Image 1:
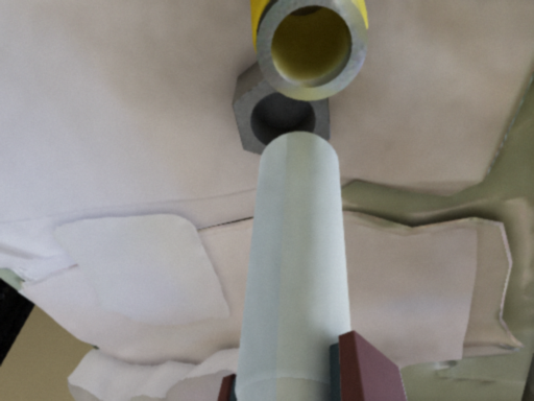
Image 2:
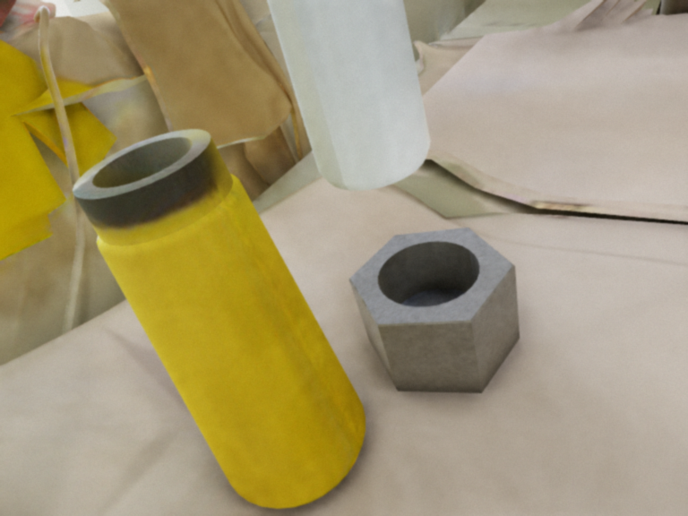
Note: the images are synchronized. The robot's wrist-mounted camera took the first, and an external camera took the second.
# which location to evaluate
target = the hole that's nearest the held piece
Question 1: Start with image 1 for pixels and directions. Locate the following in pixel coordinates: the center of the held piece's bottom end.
(298, 162)
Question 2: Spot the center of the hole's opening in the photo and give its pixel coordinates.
(282, 122)
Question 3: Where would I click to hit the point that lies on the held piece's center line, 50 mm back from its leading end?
(297, 238)
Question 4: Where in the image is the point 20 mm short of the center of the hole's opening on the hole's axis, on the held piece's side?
(282, 141)
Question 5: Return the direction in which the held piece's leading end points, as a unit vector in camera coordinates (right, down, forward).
[0.08, -0.63, 0.77]
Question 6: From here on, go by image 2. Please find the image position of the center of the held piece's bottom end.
(375, 161)
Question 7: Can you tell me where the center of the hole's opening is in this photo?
(427, 271)
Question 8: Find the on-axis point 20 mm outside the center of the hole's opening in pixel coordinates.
(418, 227)
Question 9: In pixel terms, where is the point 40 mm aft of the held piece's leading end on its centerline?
(342, 30)
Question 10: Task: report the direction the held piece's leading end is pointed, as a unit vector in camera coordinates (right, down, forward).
[0.26, 0.74, 0.62]
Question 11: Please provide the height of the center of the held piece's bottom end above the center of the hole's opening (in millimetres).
47.2 mm
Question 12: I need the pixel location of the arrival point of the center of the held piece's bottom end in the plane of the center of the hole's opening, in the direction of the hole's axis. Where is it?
(402, 273)
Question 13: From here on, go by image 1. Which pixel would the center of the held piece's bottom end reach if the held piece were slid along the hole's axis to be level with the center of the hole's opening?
(295, 113)
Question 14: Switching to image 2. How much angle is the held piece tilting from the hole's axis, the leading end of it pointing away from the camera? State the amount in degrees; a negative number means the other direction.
3.6
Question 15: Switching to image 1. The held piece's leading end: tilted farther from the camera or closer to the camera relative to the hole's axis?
Farther
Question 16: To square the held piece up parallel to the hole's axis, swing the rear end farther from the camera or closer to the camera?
Farther
